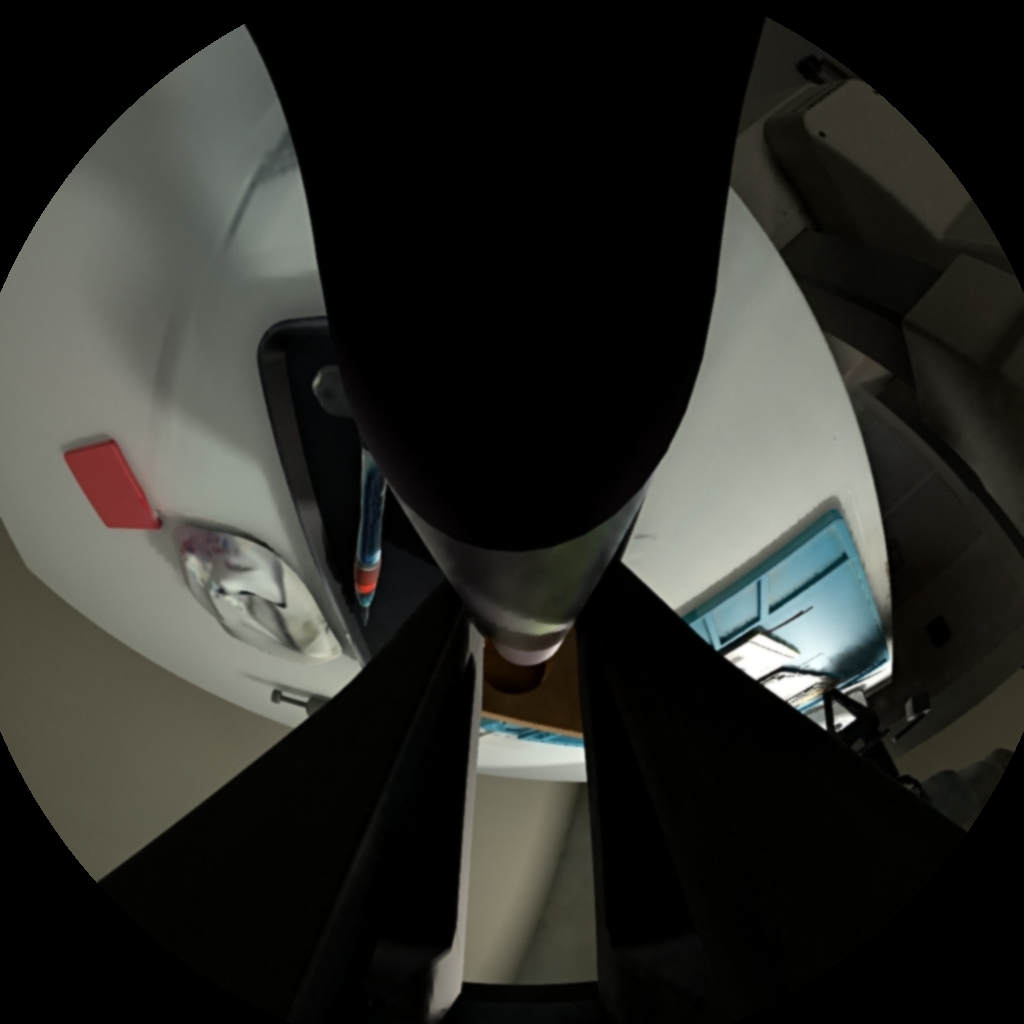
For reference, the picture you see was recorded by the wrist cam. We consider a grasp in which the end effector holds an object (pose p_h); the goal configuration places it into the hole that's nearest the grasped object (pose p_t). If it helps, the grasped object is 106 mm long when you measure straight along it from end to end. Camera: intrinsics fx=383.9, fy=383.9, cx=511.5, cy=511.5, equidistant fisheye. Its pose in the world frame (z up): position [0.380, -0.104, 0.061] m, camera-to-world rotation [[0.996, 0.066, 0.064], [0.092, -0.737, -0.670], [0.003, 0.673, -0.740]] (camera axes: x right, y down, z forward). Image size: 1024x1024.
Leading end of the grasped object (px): (526,628)
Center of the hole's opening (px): (514,656)
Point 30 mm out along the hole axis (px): (528,623)
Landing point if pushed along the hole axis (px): (519,645)
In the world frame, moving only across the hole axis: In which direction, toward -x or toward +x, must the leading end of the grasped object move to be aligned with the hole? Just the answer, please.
-x
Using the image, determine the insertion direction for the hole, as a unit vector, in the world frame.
[0.00, -0.97, -0.23]
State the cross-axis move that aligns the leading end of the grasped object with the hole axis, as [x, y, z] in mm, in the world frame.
[-1.4, -0.7, 3.1]
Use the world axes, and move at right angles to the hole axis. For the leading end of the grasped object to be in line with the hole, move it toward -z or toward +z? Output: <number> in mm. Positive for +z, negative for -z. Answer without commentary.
3.1
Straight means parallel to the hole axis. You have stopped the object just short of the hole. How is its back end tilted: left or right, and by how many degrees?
Left, 7°
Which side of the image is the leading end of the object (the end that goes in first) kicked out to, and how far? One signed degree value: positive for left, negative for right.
-7°
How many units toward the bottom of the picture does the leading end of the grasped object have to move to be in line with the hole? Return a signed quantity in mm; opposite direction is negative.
3.2
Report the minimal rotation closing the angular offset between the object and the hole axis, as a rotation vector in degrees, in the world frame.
[-7, 2, -7]
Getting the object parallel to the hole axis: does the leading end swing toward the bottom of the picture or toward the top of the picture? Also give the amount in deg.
Down, 7 degrees
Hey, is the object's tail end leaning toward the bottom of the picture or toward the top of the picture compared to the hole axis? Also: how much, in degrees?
Down, 7 degrees
